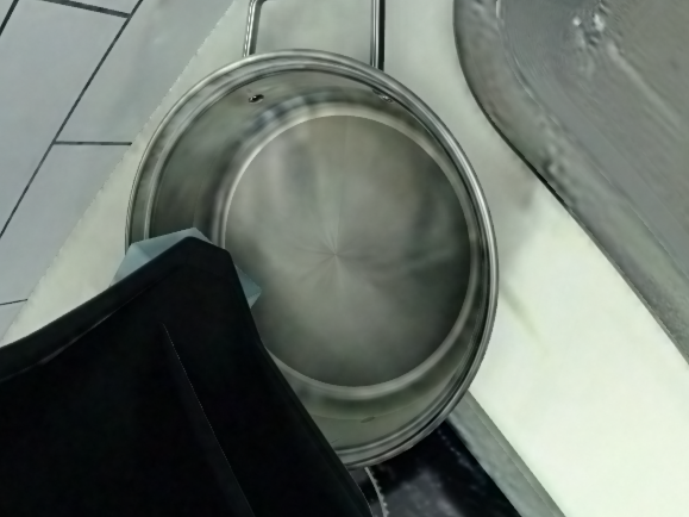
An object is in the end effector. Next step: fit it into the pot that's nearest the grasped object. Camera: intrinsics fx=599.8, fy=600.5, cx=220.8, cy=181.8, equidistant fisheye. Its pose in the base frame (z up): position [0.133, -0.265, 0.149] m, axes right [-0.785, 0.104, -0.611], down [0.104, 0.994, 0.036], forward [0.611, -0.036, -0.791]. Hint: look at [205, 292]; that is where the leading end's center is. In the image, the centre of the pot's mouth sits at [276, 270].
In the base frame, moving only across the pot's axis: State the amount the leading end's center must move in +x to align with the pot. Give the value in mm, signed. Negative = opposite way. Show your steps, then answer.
Move down in the image ≈ -0.3 mm, along [-0.22, 0.98, 0.00]
Move away from the camera ≈ -20.4 mm, along [0.98, 0.22, 0.00]
x: -0.3 × -0.22 + -20.4 × 0.98 = -19.9 mm
Answer: -19.9

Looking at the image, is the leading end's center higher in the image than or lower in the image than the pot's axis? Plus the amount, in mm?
Lower, 0.3 mm

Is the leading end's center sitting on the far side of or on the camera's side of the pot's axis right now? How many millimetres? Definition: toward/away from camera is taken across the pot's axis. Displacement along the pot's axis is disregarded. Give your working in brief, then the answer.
Leading end at [205, 292], pot at [276, 270]
Gap along the axis ≈ 2.3 mm
Pushed straight in, it lands at [211, 291]
Its miss has a component of 68.3 px away from the camera
Scale that way ≈ 3.35 px/mm
Offset = 68.3 / 3.35 = 20.4 mm
Answer: Far side, 20.4 mm

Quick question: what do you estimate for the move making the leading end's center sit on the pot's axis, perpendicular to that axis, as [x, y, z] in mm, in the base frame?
[-19.8, -4.8, 0.0]

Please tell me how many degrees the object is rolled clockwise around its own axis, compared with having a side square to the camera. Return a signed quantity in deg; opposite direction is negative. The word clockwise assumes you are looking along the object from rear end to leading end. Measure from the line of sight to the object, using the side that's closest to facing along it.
-27

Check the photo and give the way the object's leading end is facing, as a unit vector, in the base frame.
[0.06, -0.07, -1.00]

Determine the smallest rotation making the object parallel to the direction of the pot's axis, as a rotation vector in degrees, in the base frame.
[4, 3, 0]

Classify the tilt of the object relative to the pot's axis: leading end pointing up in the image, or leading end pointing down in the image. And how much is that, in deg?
Up, 5 degrees

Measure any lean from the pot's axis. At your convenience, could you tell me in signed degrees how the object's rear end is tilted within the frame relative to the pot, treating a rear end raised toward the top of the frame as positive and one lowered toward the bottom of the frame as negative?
-5°

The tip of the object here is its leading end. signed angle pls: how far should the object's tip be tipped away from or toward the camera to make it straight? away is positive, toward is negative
-2°

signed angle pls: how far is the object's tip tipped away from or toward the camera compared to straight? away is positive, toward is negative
+2°
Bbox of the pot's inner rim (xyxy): [130, 57, 486, 465]
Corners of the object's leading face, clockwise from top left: [194, 224], [264, 290], [216, 357], [154, 293]
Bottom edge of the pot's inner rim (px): [332, 466]
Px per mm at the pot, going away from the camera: 3.6
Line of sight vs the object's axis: 39 degrees
